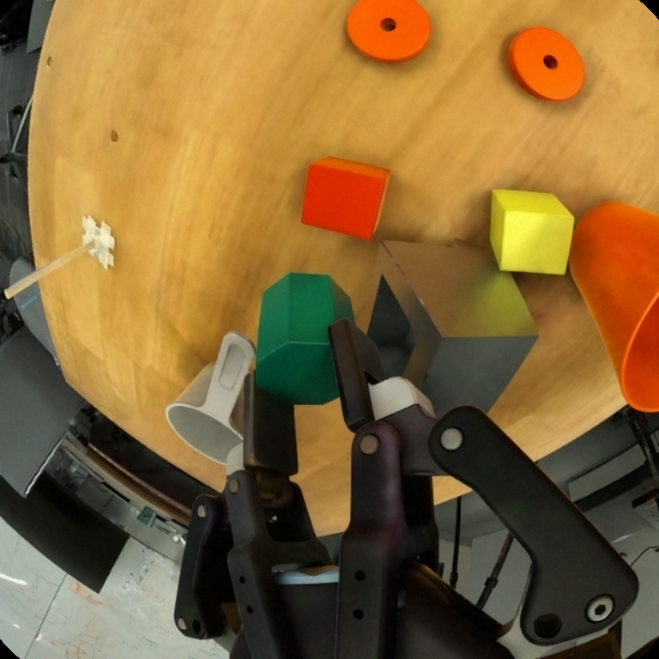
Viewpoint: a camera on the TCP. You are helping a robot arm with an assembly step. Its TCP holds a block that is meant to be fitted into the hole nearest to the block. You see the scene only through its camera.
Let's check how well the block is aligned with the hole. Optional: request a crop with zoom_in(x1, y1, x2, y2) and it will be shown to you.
zoom_in(260, 190, 530, 460)
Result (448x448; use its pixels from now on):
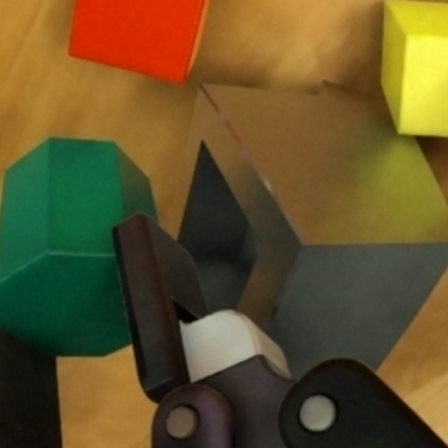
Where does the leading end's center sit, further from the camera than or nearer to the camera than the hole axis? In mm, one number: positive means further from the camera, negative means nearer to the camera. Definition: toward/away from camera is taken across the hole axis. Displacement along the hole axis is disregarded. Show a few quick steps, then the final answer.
Leading end at [153, 251], hole at [207, 253]
Gap along the axis ≈ 13.1 mm
Pushed straight in, it lands at [204, 250]
Its miss has a component of 2.9 px further from the camera
Scale that way ≈ 1.44 px/mm
Offset = 2.9 / 1.44 = 2.0 mm
Answer: 2.0
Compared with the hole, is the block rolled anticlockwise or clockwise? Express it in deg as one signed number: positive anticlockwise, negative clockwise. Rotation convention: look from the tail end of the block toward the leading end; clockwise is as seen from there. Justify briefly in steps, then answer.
Across its leading end, its midline runs from [143, 200] to [165, 314]
Matched to the hole, that would run from [142, 205] to [167, 309]
So it's rolled about 5° clockwise
Answer: -5
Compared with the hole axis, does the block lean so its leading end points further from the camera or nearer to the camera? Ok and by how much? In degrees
Nearer, 1°
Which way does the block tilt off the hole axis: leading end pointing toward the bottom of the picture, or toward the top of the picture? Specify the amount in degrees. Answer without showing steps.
Down, 3°
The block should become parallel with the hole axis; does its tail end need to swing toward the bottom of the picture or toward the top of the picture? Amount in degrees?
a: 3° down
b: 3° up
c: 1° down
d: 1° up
a
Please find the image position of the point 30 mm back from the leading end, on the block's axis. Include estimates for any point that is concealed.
[29, 246]
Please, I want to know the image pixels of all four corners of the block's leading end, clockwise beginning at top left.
[150, 173], [175, 288], [156, 337], [137, 224]
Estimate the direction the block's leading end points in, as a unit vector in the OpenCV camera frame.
[0.98, 0.05, 0.17]
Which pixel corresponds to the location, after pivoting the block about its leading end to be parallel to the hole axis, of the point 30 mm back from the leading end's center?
[29, 252]
